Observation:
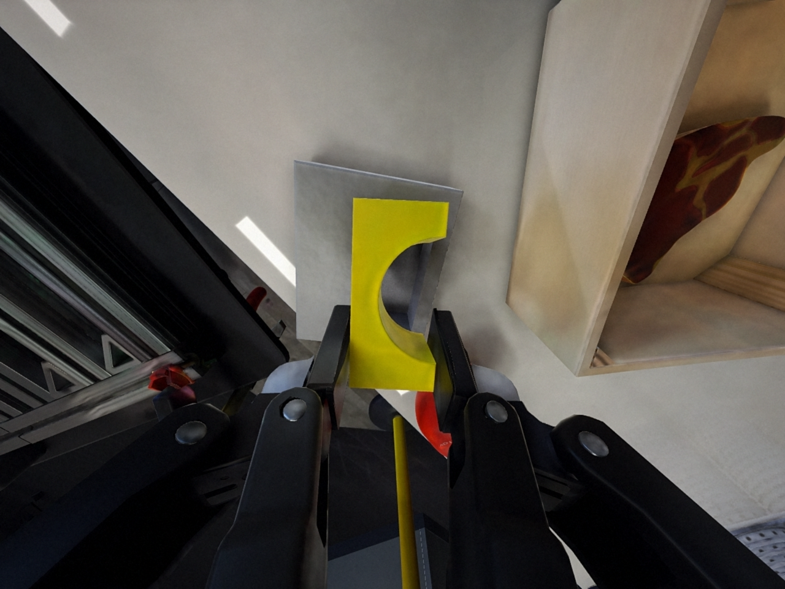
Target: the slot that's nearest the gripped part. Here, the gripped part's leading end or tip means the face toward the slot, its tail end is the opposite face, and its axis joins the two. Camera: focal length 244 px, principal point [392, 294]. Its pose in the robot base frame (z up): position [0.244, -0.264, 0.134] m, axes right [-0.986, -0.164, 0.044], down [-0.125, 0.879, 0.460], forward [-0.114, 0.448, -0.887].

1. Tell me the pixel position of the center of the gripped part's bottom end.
[393, 287]

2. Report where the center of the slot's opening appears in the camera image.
[393, 277]

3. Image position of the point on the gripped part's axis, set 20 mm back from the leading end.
[394, 295]

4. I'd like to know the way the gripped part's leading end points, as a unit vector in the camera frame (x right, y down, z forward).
[-0.01, -0.16, 0.99]

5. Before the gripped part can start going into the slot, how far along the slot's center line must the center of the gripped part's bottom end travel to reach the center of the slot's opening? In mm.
11.0 mm

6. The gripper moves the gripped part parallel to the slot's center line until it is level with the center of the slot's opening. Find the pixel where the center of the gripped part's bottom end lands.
[392, 278]

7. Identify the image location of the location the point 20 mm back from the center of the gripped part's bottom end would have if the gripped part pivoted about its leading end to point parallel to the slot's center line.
[396, 311]

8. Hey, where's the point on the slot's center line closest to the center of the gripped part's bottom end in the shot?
[394, 287]

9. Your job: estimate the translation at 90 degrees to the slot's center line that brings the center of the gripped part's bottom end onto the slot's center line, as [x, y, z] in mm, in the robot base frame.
[-0.4, -0.3, 0.0]

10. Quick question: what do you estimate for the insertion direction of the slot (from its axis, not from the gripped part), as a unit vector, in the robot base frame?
[0.00, 0.00, -1.00]

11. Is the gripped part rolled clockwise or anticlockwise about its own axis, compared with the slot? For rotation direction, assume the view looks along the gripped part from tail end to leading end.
Anticlockwise

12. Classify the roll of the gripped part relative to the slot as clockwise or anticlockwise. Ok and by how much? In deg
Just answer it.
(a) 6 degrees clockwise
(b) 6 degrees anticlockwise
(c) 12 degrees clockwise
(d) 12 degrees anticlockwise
b

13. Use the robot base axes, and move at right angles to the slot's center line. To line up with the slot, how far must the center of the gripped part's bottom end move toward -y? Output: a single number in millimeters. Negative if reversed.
0.3

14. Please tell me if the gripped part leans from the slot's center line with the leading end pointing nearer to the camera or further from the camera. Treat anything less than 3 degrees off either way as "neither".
Further

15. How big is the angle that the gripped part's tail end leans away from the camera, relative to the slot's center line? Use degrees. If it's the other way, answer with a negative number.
-19

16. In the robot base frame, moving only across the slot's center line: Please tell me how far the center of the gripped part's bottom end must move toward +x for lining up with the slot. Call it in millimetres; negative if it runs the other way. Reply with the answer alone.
-0.4

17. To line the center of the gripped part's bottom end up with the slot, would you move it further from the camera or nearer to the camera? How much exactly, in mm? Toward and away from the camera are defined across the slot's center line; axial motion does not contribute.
0.1 mm nearer
